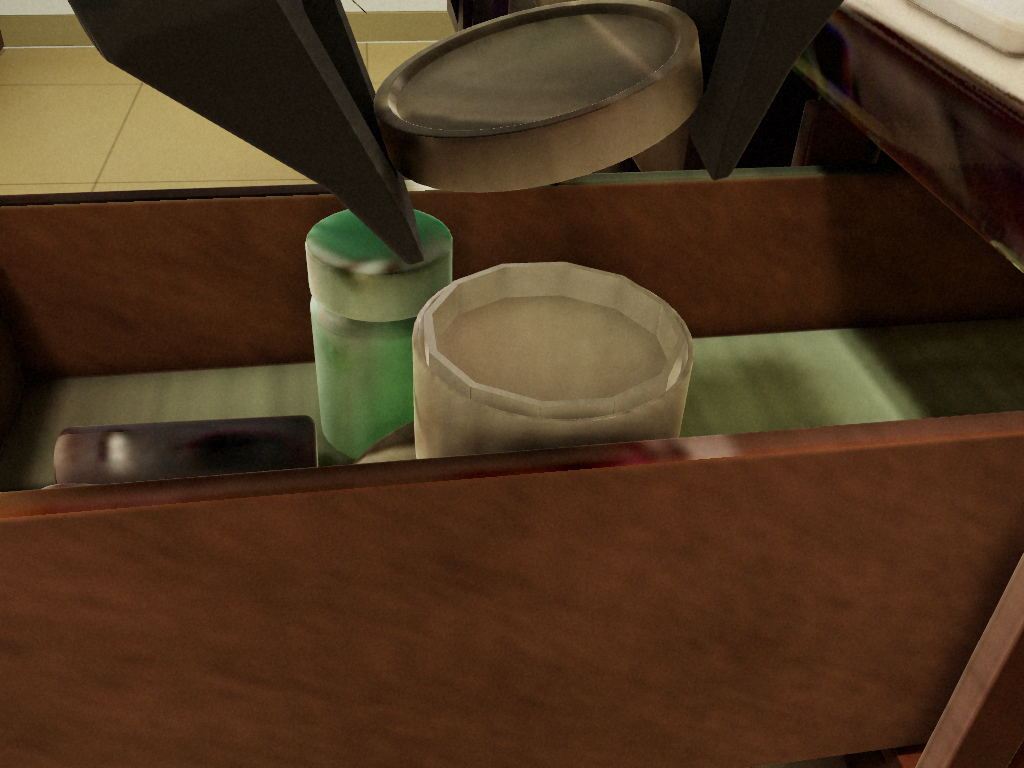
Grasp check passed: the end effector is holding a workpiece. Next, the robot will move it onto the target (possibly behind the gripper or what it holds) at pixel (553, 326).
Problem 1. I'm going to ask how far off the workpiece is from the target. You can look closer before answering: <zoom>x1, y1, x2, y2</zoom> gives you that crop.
<zoom>270, 0, 850, 580</zoom>
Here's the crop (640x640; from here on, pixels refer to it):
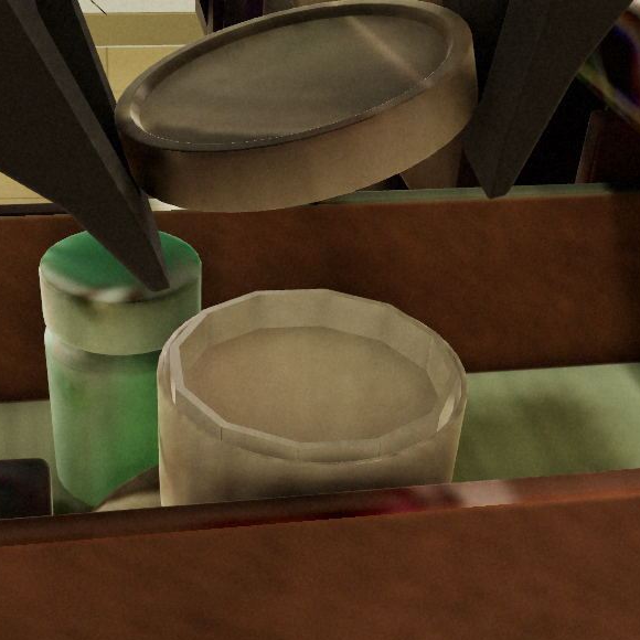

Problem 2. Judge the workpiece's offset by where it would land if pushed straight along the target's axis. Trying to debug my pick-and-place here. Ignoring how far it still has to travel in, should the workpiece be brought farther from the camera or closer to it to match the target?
Closer

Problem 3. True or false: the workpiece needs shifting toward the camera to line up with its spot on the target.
True

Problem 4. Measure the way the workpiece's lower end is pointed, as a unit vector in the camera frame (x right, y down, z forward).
[0.22, 0.77, 0.60]

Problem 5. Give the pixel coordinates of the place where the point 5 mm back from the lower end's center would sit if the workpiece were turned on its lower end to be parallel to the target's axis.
(302, 92)

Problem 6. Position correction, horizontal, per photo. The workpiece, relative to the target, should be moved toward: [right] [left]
Right

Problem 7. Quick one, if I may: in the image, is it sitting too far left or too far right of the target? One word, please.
left

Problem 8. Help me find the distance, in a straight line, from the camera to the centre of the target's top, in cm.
17.8 cm

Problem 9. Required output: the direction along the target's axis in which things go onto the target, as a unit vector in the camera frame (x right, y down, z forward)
[-0.04, 0.80, 0.60]

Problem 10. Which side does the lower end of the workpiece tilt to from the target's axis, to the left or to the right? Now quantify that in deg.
15° right

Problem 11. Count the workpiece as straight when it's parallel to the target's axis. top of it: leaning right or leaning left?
left

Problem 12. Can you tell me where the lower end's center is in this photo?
(300, 124)

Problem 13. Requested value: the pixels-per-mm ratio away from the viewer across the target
3.4

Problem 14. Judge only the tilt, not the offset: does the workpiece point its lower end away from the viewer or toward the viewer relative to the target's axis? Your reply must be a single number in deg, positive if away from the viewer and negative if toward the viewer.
2

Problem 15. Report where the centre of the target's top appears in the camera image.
(313, 359)

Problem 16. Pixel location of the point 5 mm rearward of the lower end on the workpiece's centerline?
(293, 93)

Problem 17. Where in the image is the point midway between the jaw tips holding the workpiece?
(320, 219)

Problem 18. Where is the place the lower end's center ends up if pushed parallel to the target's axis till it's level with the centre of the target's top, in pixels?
(288, 322)
